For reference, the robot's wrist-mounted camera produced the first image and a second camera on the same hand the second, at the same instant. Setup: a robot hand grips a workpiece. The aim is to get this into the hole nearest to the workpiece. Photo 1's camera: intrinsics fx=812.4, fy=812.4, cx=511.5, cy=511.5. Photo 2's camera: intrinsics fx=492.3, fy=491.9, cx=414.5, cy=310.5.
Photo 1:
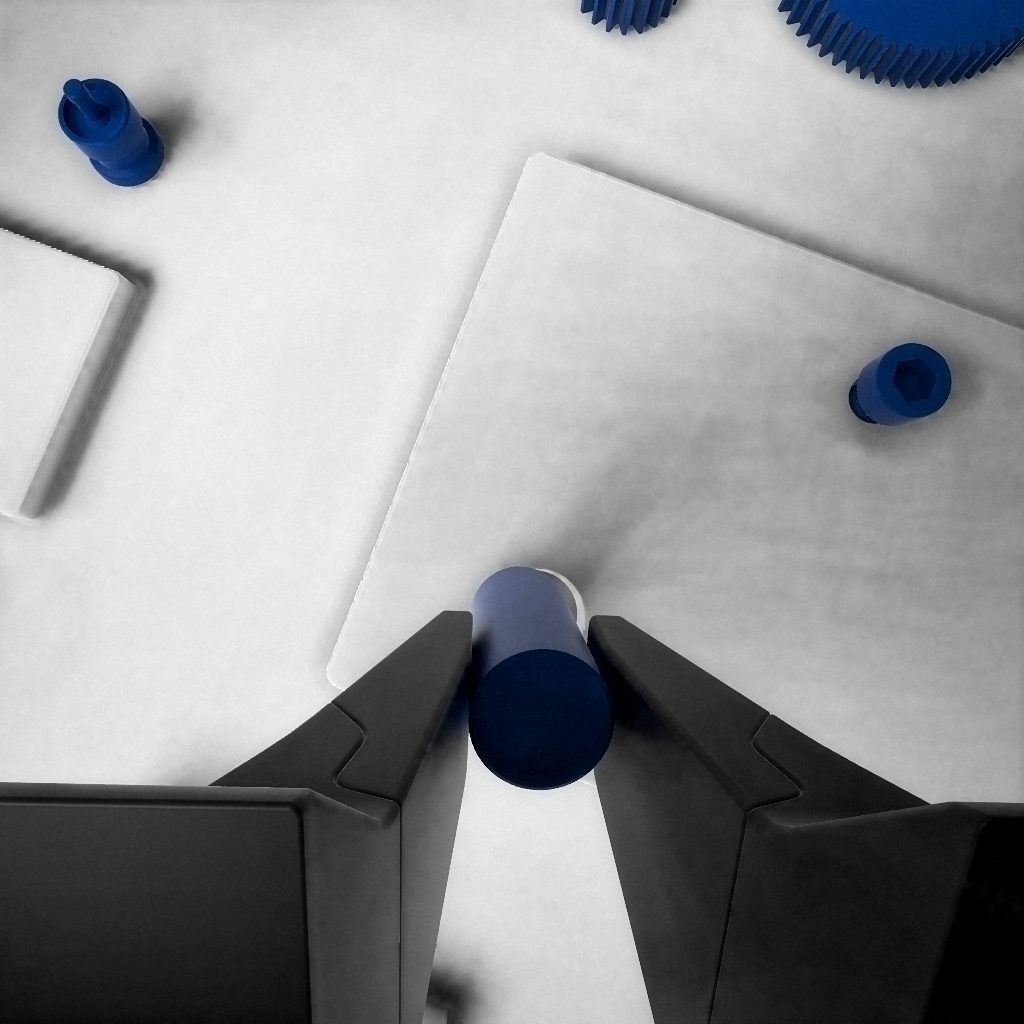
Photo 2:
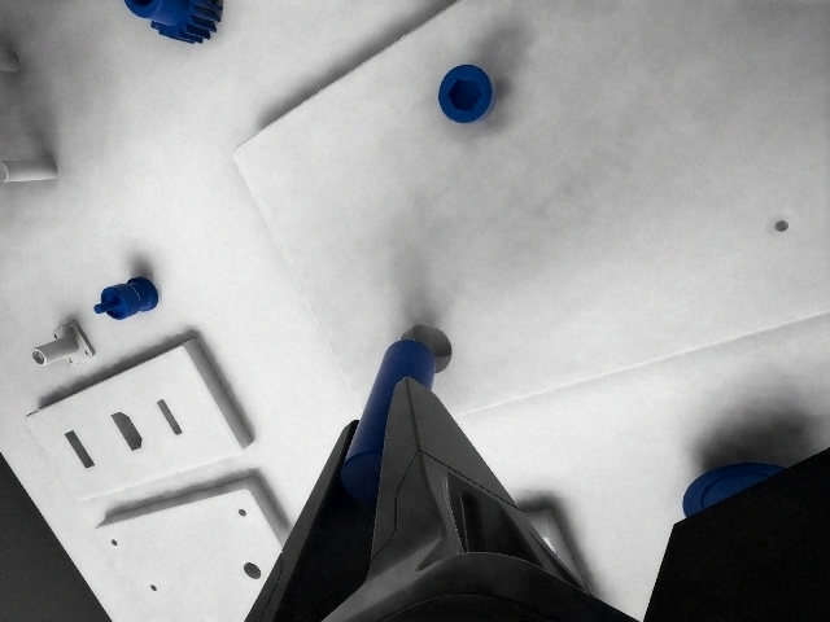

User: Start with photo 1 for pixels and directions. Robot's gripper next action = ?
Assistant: Swing the workpiece's tail end 12 degrees toward the top of the picture, pivoting on its leading end. Shift the workpiece 3.4 mm right and 0.9 mm toward the bottom of the picture. Then guide it straight in.
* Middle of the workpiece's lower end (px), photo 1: (518, 612)
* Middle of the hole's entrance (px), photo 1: (537, 616)
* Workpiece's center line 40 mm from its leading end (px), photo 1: (536, 693)
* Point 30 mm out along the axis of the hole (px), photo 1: (547, 625)
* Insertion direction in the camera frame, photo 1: [-0.01, 0.09, 1.00]
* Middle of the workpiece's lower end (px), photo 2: (409, 362)
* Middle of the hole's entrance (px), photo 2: (425, 349)
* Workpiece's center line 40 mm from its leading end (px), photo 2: (384, 452)
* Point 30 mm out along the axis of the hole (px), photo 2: (391, 393)
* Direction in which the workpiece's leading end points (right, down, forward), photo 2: [0.14, -0.43, 0.89]
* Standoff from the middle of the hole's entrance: 6.4 mm
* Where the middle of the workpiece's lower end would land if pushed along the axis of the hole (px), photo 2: (416, 353)
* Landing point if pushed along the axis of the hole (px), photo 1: (517, 611)
